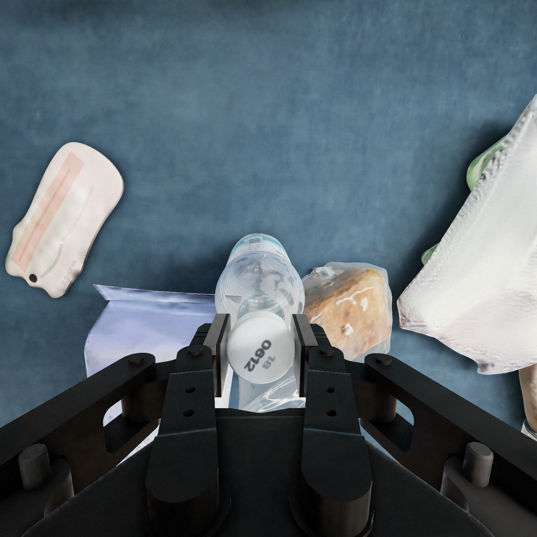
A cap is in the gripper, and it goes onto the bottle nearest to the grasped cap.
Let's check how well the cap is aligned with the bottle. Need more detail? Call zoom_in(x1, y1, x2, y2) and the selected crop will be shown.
zoom_in(200, 270, 320, 390)
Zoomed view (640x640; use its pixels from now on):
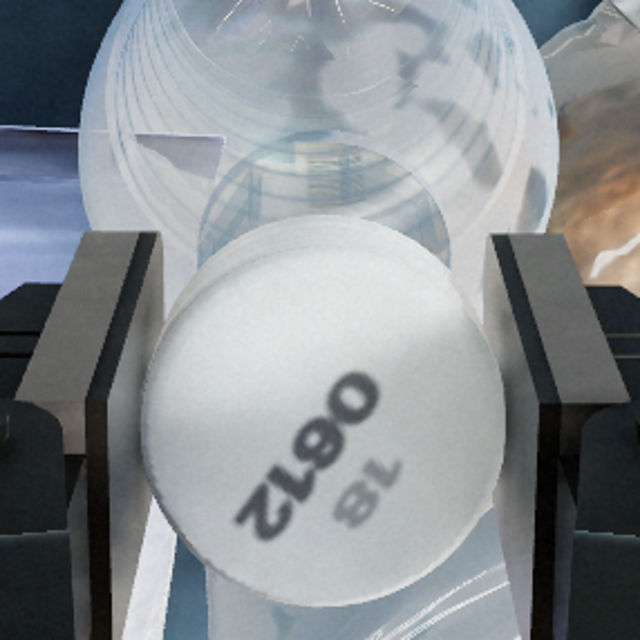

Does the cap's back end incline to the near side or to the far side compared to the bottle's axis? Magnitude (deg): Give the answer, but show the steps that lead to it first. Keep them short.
Leading end at [322, 377]
10 mm back along its center line: [323, 409]
If it were straight, that would be at [324, 431]
The difference has a component of 21.2 px to the near side
At about 10.57 px/mm, that's 21.2 / 10.57 = 2.0 mm
Its back end leans asin(2.0 / 10) = 12° that way, so its leading end points to the far side
Final answer: 12 degrees to the near side

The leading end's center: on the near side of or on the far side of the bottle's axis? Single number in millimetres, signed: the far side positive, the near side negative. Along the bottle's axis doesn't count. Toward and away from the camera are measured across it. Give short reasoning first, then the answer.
Leading end at [322, 377], bottle at [325, 315]
Gap along the axis ≈ 5.7 mm
Pushed straight on, it lands at [321, 348]
Its miss has a component of 32.9 px to the far side
Scale that way ≈ 9.71 px/mm
Offset = 32.9 / 9.71 = 3.4 mm
Final answer: +3.4
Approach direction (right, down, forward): [-0.04, -0.25, 0.97]
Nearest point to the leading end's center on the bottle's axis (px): [327, 343]
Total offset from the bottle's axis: 3.4 mm
